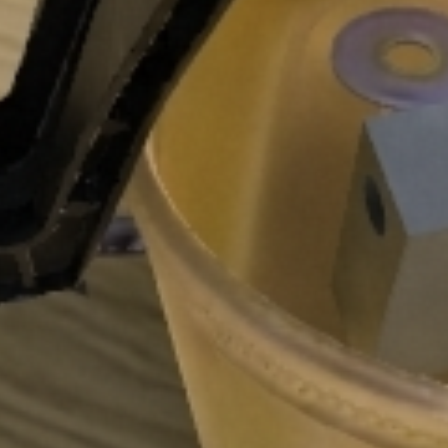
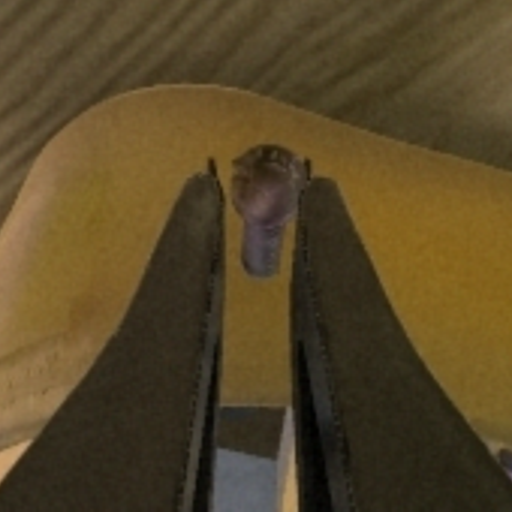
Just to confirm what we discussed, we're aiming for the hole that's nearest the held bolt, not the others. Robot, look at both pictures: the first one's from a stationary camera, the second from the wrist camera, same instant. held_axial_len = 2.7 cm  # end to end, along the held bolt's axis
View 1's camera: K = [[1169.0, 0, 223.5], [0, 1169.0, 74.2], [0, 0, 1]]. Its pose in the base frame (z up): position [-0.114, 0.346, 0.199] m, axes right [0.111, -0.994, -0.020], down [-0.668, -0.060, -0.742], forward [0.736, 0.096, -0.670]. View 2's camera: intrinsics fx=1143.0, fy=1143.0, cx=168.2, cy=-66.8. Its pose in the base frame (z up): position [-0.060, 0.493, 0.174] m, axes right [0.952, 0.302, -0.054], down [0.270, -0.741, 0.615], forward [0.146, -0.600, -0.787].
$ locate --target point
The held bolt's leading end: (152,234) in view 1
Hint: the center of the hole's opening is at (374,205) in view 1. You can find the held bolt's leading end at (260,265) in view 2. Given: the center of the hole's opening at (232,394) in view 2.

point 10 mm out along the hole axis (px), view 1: (303,219)
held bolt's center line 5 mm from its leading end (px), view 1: (115,236)
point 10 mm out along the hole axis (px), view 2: (232,357)
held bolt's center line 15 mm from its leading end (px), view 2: (261,215)
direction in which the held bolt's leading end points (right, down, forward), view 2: [0.05, 0.64, 0.77]
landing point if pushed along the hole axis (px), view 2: (258,384)
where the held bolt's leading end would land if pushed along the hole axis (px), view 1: (364,192)
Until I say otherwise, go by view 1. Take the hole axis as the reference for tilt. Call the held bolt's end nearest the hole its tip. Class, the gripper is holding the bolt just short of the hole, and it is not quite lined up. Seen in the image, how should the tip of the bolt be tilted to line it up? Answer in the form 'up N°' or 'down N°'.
up 8°
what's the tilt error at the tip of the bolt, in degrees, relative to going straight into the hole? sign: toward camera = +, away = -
-9°
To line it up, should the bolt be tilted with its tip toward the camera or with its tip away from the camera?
Tilt it 9° with its tip toward the camera.
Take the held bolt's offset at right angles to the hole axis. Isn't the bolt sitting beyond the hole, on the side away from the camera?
Yes
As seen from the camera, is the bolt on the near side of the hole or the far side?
far
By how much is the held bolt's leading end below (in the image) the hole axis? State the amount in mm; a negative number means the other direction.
-2
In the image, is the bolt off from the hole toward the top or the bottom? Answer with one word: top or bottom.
top
